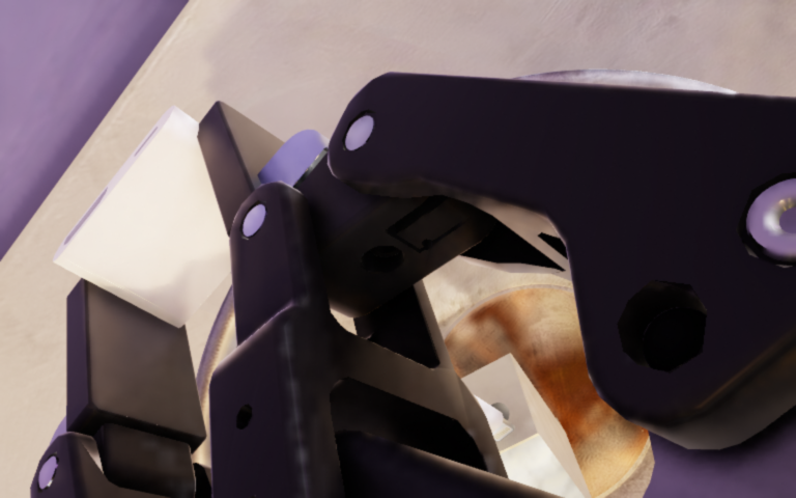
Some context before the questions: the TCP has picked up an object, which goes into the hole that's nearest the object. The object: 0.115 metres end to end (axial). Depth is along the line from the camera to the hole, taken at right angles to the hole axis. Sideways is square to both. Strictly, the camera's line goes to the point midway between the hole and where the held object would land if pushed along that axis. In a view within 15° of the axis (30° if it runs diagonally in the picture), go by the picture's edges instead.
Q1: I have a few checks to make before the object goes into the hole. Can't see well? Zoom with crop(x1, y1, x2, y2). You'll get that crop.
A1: crop(430, 328, 600, 498)
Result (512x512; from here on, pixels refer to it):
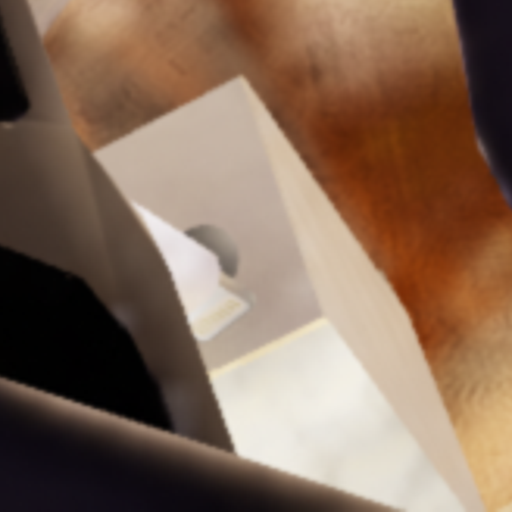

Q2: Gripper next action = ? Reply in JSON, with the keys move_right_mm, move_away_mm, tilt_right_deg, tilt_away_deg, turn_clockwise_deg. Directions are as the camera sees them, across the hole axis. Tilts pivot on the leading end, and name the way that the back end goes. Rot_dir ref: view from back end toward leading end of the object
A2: {"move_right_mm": -1.7, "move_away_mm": 9.2, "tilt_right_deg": 15, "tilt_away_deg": 3, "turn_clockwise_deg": 0}
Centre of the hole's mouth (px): (174, 277)
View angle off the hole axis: 48°

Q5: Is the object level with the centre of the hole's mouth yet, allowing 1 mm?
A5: Yes
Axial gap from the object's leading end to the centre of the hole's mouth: 0.6 mm
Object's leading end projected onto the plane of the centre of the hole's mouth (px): (234, 324)
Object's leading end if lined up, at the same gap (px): (171, 273)
